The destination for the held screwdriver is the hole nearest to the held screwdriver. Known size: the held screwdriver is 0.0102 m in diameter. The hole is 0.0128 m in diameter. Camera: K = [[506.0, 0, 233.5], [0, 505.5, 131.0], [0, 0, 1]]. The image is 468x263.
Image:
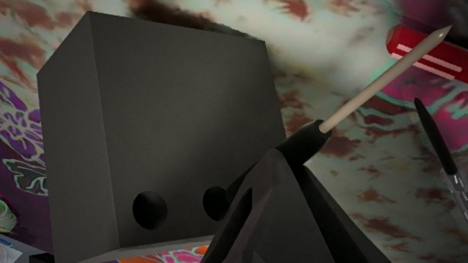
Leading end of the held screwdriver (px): (234, 199)
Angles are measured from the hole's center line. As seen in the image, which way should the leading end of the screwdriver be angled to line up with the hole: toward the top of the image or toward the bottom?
top
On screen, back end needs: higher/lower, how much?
Lower, 12°
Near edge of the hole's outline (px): (203, 208)
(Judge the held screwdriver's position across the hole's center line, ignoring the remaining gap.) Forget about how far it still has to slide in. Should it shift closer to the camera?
No
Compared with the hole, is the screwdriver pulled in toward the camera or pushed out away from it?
Pulled in
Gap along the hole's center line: 12.0 mm
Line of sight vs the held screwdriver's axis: 38°
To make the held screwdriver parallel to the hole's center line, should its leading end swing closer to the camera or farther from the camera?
Closer
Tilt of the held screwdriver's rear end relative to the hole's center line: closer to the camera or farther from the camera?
Closer
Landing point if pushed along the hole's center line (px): (214, 206)
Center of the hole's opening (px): (217, 203)
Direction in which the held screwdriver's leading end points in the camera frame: [-0.48, 0.49, 0.73]
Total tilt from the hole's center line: 12°
